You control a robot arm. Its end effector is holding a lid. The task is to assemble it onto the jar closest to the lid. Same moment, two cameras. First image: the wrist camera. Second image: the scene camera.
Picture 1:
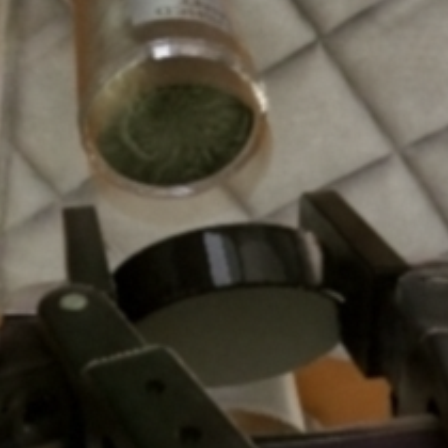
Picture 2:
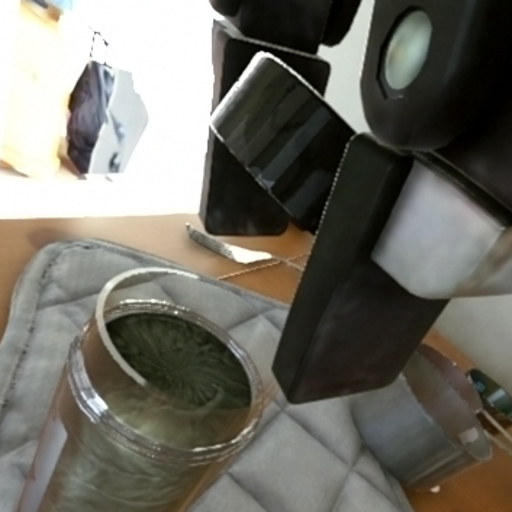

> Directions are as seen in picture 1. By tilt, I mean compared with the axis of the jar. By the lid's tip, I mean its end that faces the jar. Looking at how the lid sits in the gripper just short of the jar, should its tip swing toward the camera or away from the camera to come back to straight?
Its tip should swing 15.1° away from the camera.
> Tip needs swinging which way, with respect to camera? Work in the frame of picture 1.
Away from the camera.
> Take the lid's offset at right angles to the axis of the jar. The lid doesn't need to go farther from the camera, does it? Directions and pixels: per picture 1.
No, it doesn't.
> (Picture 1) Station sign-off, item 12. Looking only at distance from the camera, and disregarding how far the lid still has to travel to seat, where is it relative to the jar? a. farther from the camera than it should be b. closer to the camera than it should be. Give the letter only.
a
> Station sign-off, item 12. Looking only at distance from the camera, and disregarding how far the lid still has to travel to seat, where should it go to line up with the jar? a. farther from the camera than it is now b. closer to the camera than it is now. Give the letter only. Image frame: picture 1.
b
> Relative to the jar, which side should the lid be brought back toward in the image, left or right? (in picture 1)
Left
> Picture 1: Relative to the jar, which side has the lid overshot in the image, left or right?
Right
